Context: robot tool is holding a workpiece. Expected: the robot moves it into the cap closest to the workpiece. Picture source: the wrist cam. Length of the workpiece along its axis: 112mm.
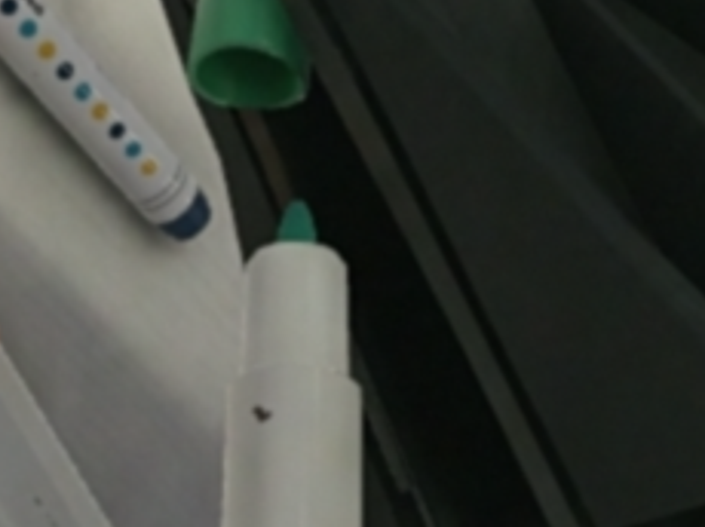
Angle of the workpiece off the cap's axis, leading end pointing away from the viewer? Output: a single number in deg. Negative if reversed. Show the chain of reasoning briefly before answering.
If it were straight, the workpiece would be seen about 61° from end-on
It's seen about 63° from end-on
Its rear end leans 63 - 61 = 2° away from the viewer, so its leading end points toward the viewer
=> -2

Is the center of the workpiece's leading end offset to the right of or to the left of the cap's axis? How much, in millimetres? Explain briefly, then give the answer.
Leading end at (297, 201), cap at (246, 78)
Gap along the axis ≈ 12.3 mm
Pushed straight in, it lands at (308, 95)
Its miss has a component of 64.1 px to the right
Scale that way ≈ 10.12 px/mm
Offset = 64.1 / 10.12 = 6.3 mm
=> 6.3 mm right

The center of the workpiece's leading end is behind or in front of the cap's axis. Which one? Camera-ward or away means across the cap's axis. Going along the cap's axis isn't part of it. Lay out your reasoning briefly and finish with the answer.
Leading end at (297, 201), cap at (246, 78)
Gap along the axis ≈ 12.3 mm
Pushed straight in, it lands at (308, 95)
Its miss has a component of 8.6 px away from the viewer
Scale that way ≈ 5.77 px/mm
Offset = 8.6 / 5.77 = 1.5 mm
=> behind

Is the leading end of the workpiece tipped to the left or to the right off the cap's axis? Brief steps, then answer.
Leading end at (297, 201)
20 mm back along its center line: (293, 402)
If it were straight, that would be at (276, 398)
The difference has a component of 18.2 px to the right
At about 11.29 px/mm, that's 18.2 / 11.29 = 1.6 mm
Its rear end leans asin(1.6 / 20) = 5° that way, so its leading end points to the left
=> left
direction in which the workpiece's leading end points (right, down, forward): [0.00, -0.91, 0.41]
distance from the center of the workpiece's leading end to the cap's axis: 6.5 mm
